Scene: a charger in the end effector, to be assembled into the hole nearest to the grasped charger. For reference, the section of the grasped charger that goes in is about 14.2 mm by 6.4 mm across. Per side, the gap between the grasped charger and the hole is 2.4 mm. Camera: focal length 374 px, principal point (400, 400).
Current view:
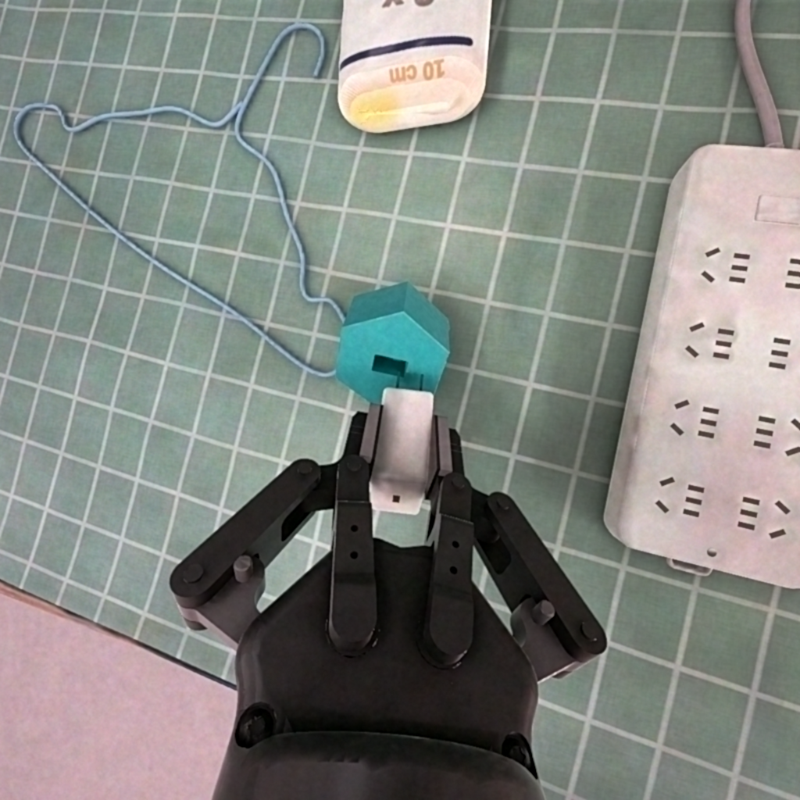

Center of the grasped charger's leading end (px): (410, 376)
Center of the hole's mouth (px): (389, 366)
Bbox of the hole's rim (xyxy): [371, 354, 408, 377]
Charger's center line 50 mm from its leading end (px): (401, 456)
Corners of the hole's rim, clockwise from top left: (374, 354), (408, 361), (404, 377), (371, 370)
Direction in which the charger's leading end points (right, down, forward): [0.10, -0.81, 0.58]
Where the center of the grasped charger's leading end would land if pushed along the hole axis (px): (410, 373)
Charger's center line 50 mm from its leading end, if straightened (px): (404, 441)
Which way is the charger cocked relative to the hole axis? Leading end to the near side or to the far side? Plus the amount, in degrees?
Near side, 14 degrees
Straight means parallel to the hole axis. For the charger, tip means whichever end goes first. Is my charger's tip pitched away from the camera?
No.
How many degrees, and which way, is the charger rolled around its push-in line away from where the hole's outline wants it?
8° counterclockwise.
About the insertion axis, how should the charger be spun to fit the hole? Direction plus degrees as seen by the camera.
CW 8°
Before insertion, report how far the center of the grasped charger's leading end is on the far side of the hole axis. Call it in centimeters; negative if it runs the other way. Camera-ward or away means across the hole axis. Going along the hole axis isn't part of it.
0.3
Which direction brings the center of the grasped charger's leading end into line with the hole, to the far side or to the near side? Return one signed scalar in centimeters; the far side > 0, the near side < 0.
-0.3
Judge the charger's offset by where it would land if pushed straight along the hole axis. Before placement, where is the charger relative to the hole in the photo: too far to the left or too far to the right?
It's too far to the right.
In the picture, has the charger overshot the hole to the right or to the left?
It has overshot to the right.
